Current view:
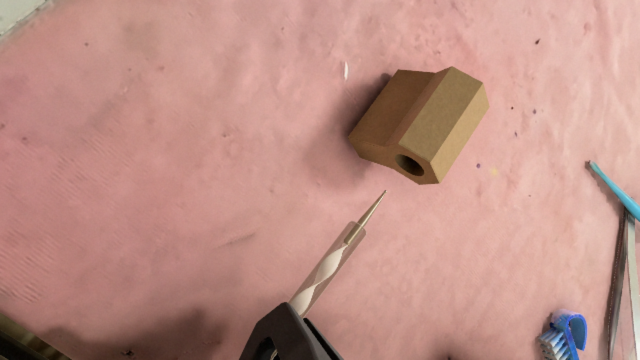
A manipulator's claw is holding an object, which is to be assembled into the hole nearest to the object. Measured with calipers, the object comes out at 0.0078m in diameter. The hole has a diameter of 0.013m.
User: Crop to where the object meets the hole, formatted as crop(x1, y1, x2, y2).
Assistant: crop(320, 80, 500, 260)
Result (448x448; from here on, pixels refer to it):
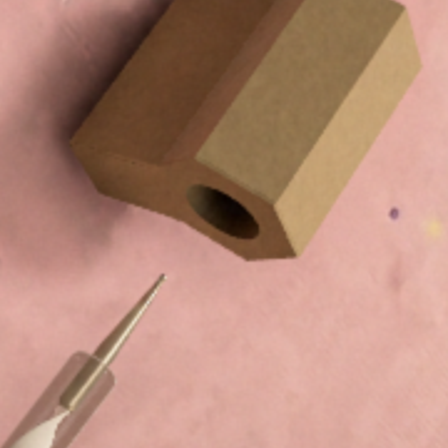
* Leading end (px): x=165, y=275
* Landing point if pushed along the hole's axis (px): x=218, y=197
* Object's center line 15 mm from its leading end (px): x=104, y=354

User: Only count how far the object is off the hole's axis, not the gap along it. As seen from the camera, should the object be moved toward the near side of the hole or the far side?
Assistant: far

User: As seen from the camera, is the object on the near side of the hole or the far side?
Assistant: near
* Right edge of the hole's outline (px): x=258, y=236

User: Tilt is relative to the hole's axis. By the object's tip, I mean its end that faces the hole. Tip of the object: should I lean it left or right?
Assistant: Left.

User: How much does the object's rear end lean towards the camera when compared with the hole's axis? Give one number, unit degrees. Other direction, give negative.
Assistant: -5

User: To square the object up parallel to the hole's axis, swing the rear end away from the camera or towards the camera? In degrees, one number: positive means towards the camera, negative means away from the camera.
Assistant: +5
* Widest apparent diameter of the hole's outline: 85 px
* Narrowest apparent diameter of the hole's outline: 34 px
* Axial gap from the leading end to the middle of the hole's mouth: 15.1 mm
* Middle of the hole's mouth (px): x=222, y=212
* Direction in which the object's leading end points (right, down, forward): [0.61, -0.77, 0.19]
